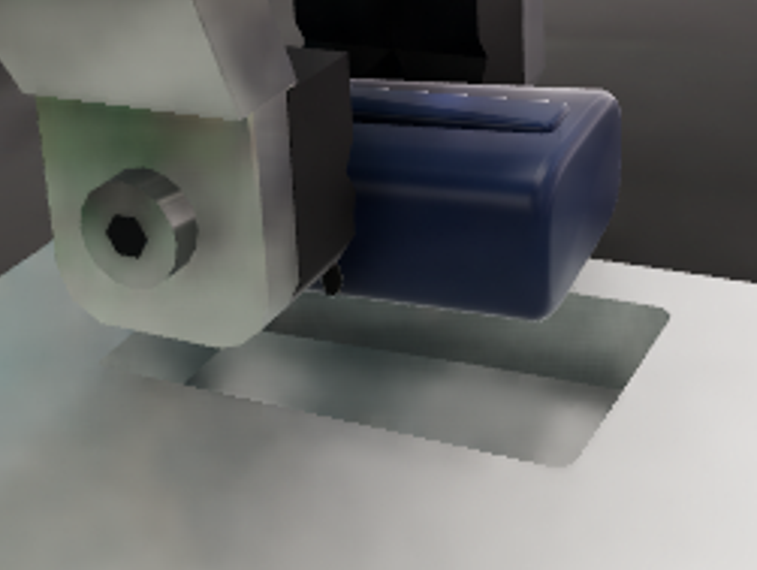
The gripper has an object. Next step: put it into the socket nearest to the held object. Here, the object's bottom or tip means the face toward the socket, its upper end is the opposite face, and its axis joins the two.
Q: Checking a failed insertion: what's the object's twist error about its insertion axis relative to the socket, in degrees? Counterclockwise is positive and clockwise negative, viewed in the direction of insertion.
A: 4°
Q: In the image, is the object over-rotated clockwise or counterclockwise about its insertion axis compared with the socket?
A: counterclockwise
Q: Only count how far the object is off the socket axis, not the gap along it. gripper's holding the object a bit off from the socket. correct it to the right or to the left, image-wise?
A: to the right
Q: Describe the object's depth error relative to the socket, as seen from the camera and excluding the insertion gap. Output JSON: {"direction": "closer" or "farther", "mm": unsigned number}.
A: {"direction": "farther", "mm": 5.8}
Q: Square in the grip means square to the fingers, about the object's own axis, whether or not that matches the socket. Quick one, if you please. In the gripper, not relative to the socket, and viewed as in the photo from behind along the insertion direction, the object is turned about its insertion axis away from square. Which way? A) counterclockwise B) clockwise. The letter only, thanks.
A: A
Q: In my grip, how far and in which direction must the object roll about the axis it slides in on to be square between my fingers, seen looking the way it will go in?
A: 6° clockwise
